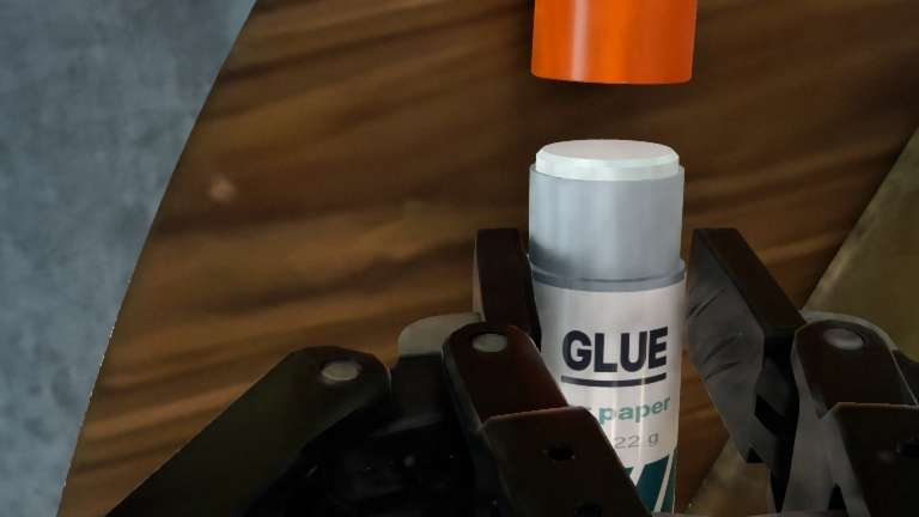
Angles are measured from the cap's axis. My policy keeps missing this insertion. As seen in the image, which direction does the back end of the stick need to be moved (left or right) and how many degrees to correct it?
Left, 2 degrees
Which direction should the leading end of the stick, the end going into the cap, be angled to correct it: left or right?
right
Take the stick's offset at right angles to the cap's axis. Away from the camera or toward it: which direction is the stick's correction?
Away from the camera.
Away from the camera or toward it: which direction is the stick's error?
Toward the camera.
